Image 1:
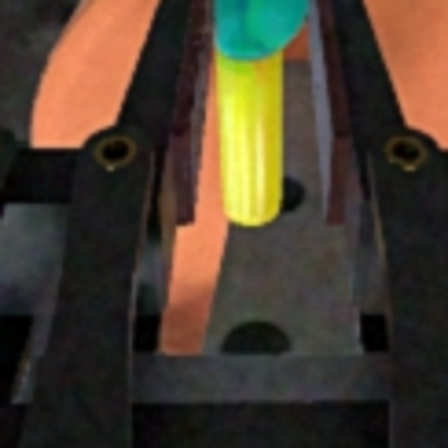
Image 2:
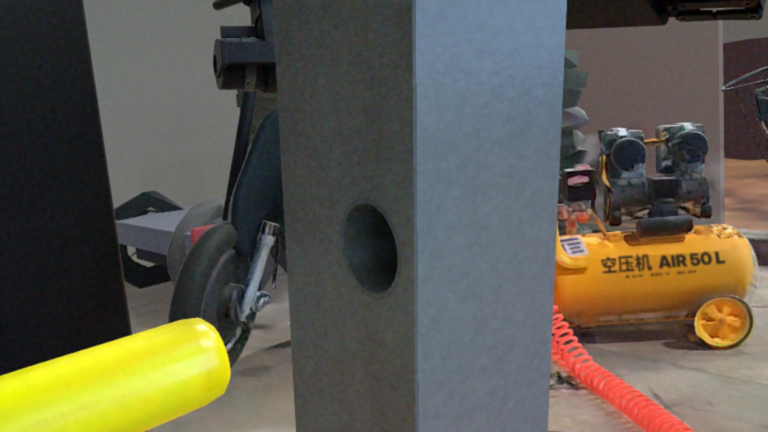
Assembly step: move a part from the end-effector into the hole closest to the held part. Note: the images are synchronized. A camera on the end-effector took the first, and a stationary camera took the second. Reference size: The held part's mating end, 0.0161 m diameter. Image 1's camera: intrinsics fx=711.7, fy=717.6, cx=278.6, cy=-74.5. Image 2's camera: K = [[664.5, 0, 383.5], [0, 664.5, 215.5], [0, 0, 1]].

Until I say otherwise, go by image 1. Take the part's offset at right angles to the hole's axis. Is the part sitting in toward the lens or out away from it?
out
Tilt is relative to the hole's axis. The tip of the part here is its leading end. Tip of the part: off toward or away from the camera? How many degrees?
Toward, 4°
